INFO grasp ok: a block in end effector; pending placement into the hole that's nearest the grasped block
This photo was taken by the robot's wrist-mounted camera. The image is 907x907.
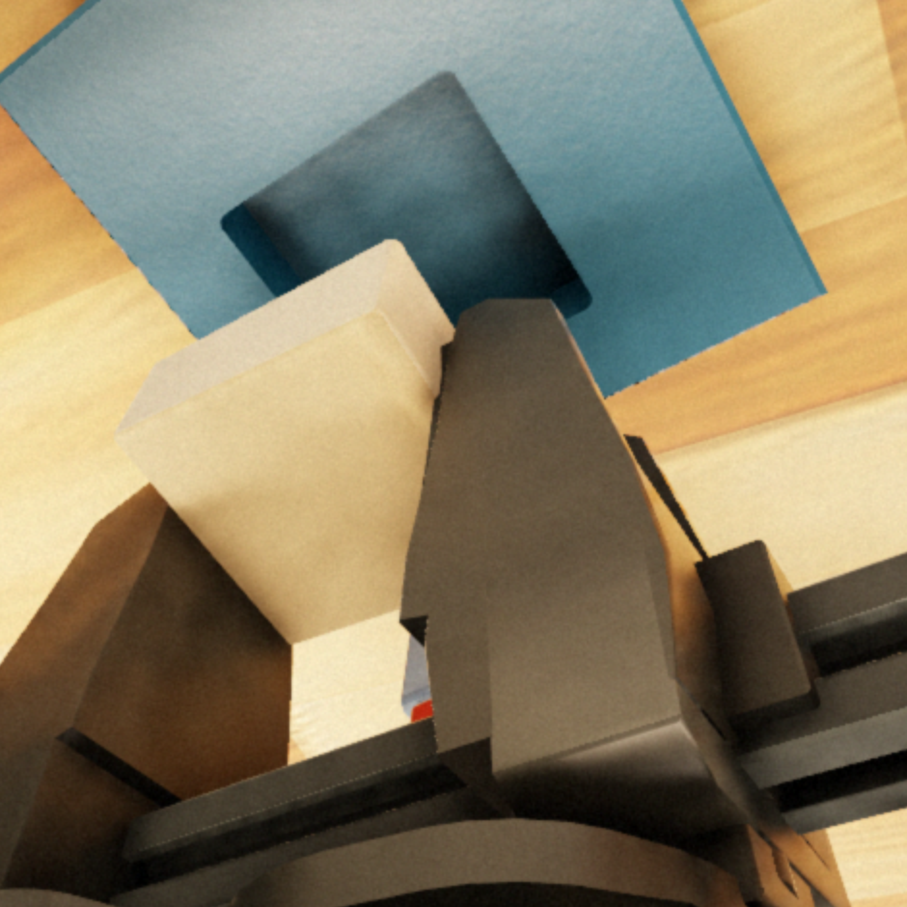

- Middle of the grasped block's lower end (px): (348, 416)
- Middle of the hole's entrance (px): (406, 262)
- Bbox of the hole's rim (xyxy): [215, 65, 596, 420]
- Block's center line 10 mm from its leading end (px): (333, 473)
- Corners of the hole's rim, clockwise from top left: (215, 220), (449, 65), (596, 303), (371, 420)
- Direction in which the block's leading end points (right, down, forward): [0.12, -0.57, 0.81]
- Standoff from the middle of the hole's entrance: 21 mm
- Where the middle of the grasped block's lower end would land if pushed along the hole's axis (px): (374, 319)
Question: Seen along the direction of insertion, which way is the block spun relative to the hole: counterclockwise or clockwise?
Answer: It's spun clockwise.
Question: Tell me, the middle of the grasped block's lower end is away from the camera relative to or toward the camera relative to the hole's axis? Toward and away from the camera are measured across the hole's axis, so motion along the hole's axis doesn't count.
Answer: Away
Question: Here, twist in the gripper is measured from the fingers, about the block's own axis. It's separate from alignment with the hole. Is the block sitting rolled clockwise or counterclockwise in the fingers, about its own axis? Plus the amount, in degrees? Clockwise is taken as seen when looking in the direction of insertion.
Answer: 1 degree clockwise
